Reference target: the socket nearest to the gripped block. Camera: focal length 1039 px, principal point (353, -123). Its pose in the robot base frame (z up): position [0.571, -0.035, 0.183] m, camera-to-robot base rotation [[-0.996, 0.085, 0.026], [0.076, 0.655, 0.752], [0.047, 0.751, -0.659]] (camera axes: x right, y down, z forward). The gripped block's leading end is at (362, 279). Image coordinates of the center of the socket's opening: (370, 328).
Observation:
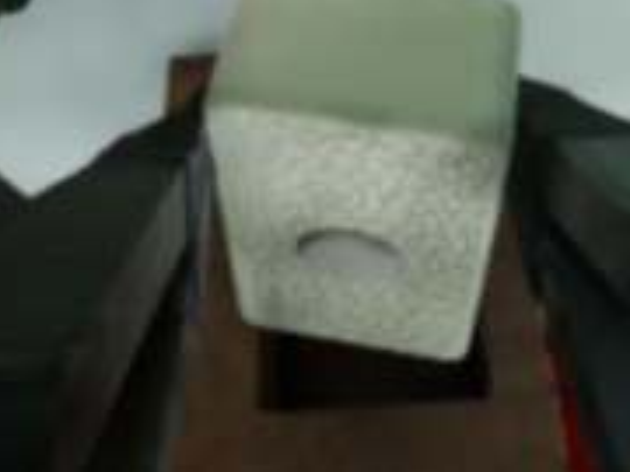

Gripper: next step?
Swing the gripped block's tail end 4 degrees left and 2 degrees closer to the camera, pivoting on its leading end. Twist it 13 degrees counterclockwise, as seen from its tail end. Then slide it straight in.
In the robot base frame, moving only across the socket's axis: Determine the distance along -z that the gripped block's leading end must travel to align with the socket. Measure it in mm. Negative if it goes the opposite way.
0
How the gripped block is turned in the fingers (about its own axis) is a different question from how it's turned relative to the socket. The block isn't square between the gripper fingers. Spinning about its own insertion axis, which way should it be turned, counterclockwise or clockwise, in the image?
counterclockwise
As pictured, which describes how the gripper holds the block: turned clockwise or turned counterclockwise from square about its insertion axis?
It's held turned clockwise from square.
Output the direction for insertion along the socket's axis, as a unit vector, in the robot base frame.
[0.00, 1.00, 0.00]
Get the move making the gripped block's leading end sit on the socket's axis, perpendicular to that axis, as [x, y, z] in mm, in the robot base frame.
[0.2, 0.0, 0.3]
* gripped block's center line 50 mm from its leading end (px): (358, 134)
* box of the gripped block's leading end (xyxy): [245, 203, 473, 365]
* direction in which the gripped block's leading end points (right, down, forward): [0.02, 0.70, 0.72]
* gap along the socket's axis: 25 mm
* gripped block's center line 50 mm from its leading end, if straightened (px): (338, 151)
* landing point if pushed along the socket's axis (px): (371, 326)
